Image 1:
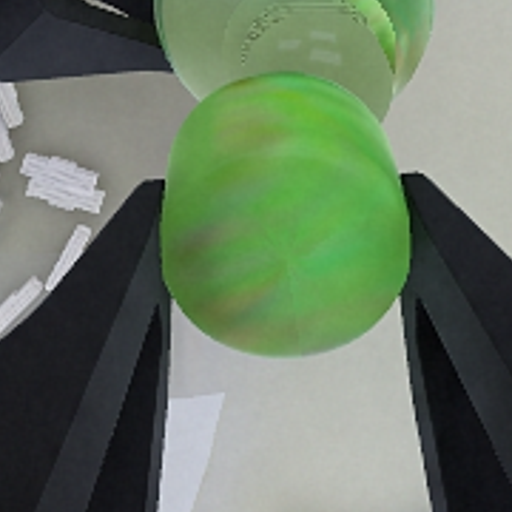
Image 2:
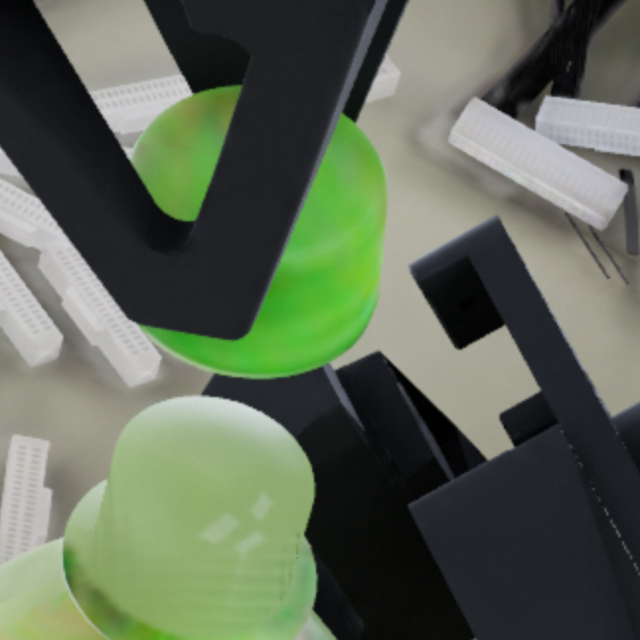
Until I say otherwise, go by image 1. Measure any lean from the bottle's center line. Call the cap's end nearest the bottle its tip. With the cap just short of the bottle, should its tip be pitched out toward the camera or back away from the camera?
Back away from the camera
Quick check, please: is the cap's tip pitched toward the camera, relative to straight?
Yes
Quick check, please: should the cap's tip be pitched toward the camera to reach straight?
No
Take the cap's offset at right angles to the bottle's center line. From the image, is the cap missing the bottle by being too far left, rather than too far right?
Yes
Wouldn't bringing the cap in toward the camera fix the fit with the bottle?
Yes
